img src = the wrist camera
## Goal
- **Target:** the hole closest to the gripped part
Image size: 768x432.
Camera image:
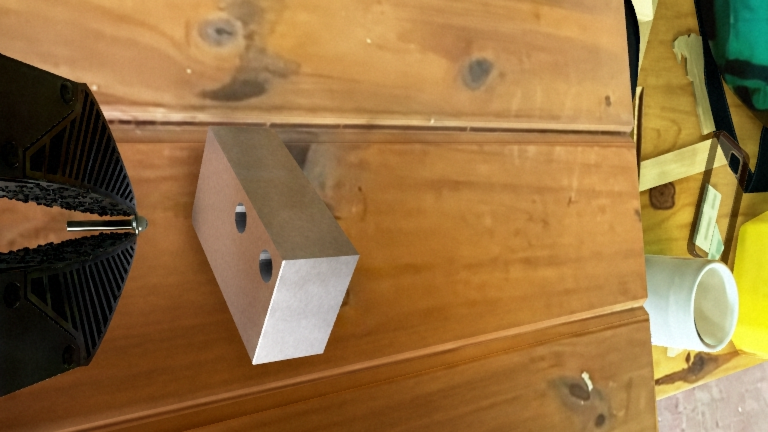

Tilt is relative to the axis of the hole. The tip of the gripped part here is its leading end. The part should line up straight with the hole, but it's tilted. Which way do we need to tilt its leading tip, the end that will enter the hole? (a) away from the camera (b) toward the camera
a

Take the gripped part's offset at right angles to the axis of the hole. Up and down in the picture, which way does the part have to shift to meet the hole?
Up

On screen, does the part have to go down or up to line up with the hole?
Up

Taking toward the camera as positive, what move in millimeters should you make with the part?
-7 mm
